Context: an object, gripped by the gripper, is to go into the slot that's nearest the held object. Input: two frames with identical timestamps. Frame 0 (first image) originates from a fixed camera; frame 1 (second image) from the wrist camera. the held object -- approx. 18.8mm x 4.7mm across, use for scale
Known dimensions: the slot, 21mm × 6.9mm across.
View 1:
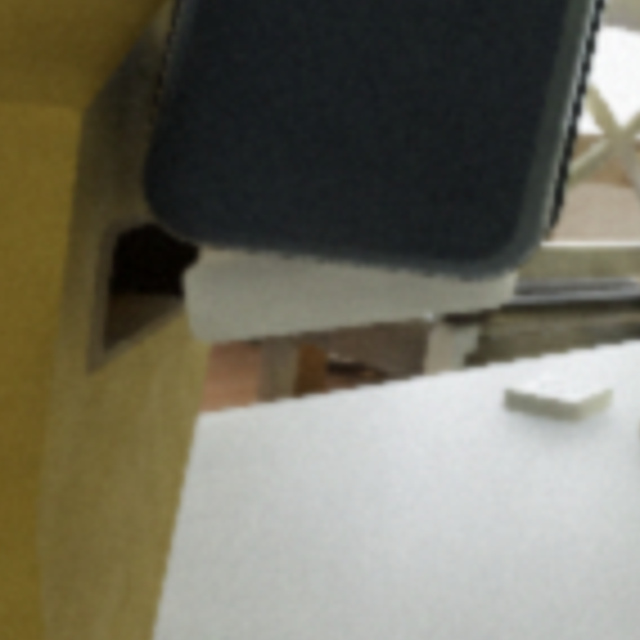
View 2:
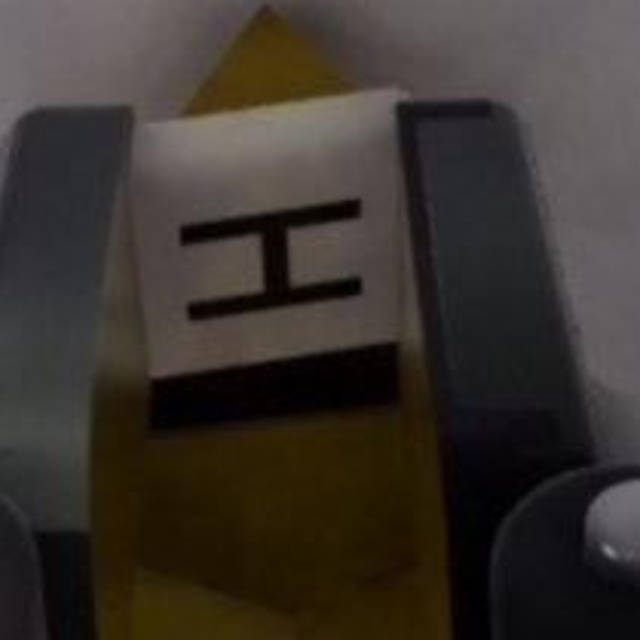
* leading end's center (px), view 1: [228, 268]
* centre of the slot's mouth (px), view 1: [160, 269]
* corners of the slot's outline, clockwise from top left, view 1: [114, 233], [205, 206], [195, 296], [101, 355]
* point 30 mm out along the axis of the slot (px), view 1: [613, 299]
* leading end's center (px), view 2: [275, 336]
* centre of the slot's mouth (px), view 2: [282, 381]
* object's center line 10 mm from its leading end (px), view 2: [269, 231]
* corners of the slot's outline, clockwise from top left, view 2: [127, 366], [436, 329], [446, 397], [123, 435]
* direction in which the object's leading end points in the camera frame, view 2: [0.09, 0.77, 0.64]
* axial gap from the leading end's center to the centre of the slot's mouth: 4.0 mm
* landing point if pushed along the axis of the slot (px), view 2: [284, 385]
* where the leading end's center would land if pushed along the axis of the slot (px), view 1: [160, 263]

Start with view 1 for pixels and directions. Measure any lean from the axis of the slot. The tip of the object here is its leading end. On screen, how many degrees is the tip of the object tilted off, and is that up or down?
11°, down

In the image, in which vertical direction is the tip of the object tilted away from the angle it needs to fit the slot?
Down

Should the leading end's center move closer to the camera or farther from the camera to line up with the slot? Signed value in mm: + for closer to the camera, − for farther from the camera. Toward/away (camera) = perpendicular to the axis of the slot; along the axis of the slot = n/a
-0.2

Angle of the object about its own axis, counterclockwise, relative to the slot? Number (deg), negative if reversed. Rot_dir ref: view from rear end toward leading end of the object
8

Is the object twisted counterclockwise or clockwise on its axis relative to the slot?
counterclockwise

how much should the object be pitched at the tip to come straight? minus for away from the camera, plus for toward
+8°

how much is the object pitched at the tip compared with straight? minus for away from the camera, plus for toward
-8°

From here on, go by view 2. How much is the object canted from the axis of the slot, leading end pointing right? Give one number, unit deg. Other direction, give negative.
-5

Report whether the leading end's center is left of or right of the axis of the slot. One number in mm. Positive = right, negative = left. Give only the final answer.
0.1
